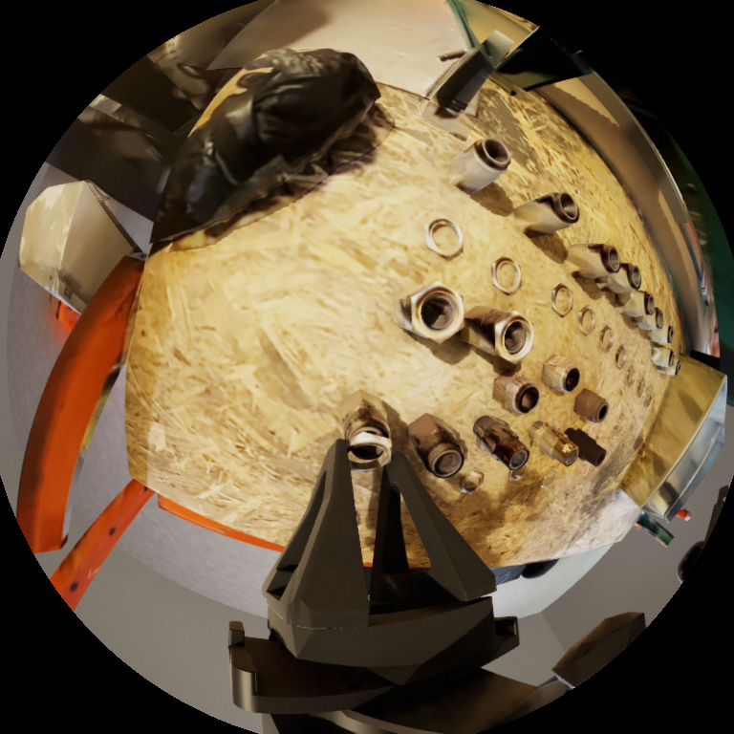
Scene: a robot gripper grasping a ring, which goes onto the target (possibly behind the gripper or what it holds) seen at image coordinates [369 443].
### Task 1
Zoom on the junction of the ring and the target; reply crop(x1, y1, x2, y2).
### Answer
crop(310, 400, 410, 500)
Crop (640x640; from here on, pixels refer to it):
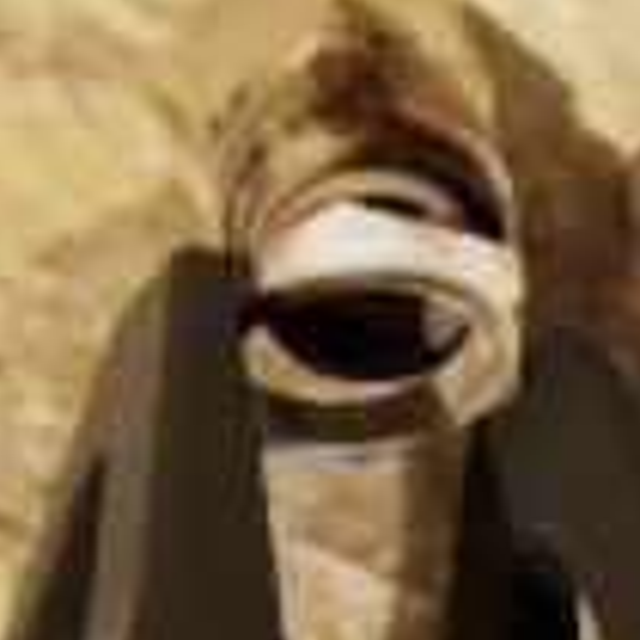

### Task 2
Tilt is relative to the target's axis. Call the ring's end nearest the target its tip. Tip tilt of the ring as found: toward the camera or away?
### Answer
As found, the tip is tilted 19° toward the camera.

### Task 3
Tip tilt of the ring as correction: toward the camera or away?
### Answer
As correction, the tip should be tilted 19° away from the camera.

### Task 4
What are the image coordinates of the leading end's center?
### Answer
(351, 328)

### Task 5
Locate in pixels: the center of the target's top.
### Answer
(381, 275)

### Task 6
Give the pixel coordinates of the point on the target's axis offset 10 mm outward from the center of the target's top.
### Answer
(397, 342)

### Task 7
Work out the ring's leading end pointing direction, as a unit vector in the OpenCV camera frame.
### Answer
[-0.12, -0.55, 0.83]

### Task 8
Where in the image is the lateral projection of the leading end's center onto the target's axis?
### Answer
(393, 325)

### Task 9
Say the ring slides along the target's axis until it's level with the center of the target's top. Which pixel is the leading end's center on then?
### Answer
(340, 278)
